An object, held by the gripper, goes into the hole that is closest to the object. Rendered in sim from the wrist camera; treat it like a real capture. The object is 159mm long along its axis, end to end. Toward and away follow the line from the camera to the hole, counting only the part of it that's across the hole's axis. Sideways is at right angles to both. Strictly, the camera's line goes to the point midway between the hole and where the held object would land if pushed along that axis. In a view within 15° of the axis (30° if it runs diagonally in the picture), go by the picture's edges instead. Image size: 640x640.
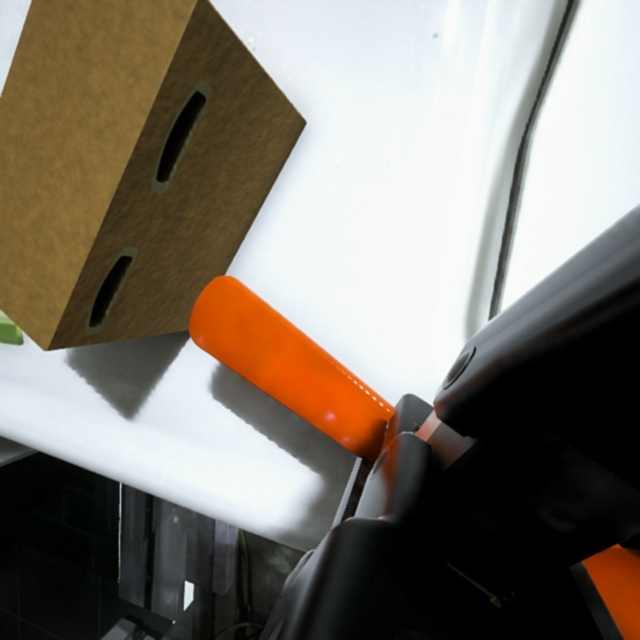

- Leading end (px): x=199, y=300
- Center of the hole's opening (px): x=108, y=292
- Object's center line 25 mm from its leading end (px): x=267, y=351
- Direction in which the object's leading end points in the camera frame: [-0.80, -0.56, 0.21]
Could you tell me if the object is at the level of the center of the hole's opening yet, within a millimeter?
No
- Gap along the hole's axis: 19.5 mm
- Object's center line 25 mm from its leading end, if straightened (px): x=265, y=352
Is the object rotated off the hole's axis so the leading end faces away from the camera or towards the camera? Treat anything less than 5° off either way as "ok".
ok
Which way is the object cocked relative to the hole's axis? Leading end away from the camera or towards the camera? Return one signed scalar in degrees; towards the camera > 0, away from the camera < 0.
0
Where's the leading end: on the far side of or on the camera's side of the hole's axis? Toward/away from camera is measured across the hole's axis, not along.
Far side
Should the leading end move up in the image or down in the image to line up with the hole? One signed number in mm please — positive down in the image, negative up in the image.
13.9
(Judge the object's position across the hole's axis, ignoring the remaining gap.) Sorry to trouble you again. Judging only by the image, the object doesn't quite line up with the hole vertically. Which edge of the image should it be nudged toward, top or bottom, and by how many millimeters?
Bottom, 13.9 mm
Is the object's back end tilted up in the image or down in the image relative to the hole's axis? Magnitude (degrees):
1° up
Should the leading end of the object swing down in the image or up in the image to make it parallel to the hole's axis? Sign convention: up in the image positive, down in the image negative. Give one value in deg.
1
